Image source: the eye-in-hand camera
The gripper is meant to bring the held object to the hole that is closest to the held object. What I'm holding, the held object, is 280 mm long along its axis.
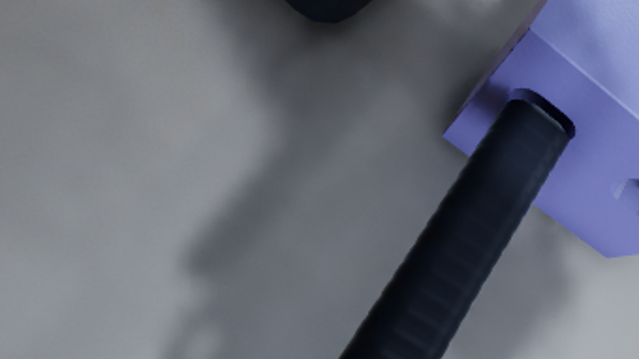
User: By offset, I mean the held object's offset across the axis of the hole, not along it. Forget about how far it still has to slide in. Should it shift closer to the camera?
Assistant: Yes
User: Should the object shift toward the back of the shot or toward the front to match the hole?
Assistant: Toward the front
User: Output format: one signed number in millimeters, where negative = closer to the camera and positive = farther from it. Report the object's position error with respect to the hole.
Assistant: 3.5
